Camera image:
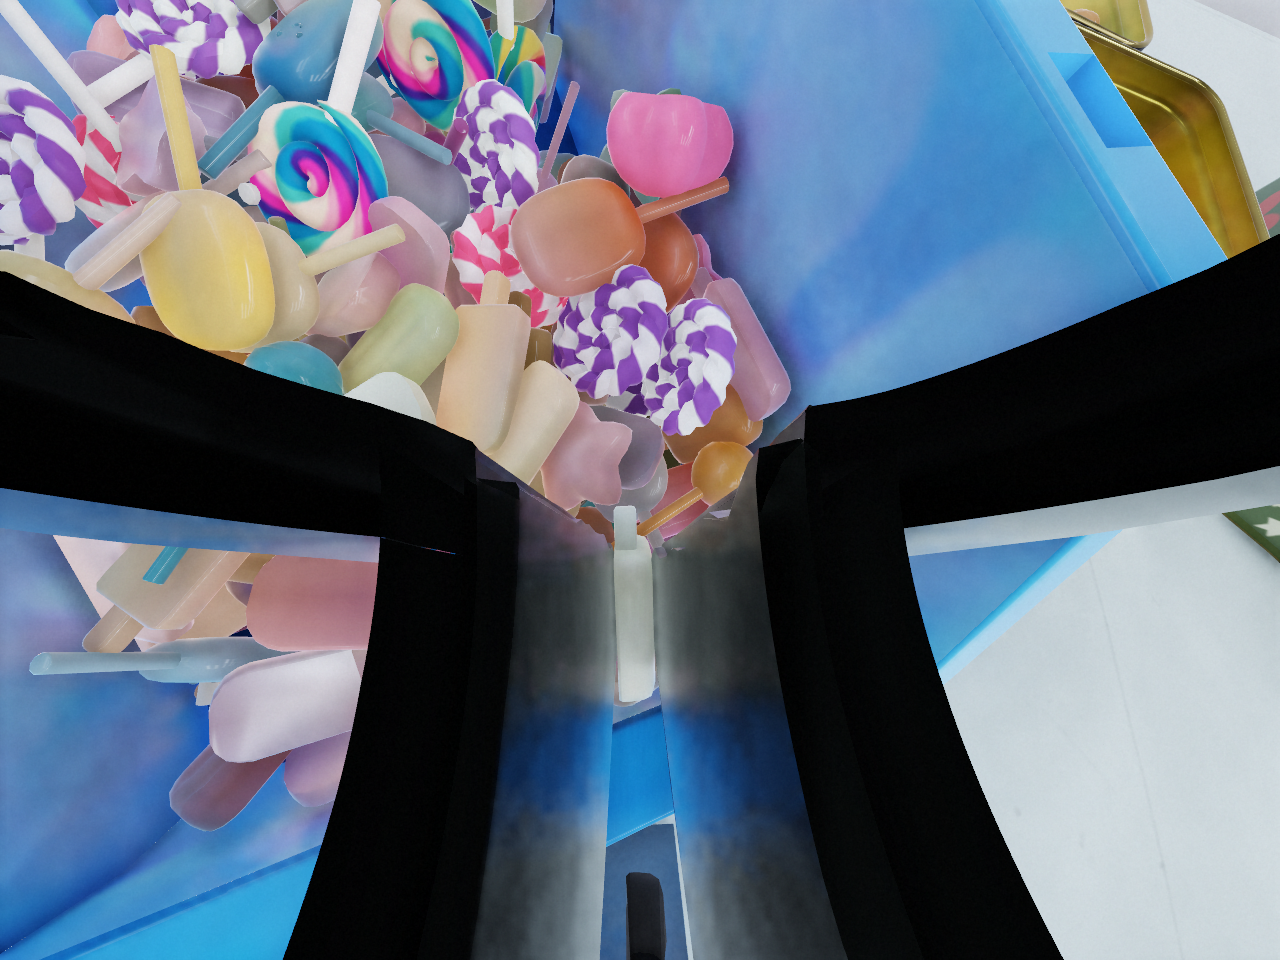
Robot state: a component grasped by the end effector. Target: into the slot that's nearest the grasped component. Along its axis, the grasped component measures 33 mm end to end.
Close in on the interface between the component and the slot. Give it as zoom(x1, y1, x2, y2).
zoom(200, 170, 990, 960)
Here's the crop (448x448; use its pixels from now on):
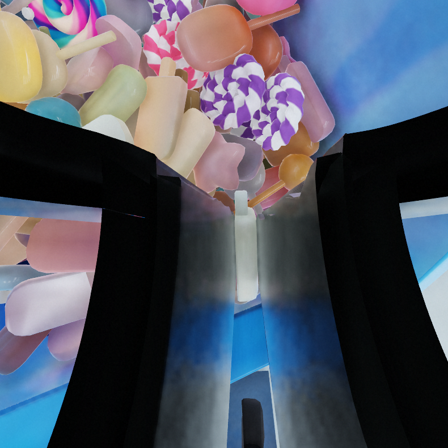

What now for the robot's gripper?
Tilt the component's back end 2 deg away from the viewer, pivoting on its leading end. Shift the component 9.7 mm toward the viewer. Then push it straight in.

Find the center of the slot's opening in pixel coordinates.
[252, 424]

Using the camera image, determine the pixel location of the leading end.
[247, 292]

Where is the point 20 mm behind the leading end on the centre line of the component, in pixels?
[245, 232]

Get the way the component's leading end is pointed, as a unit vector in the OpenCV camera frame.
[0.02, 0.97, 0.24]

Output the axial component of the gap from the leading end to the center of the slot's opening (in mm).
37.8

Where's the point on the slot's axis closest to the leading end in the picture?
[248, 315]
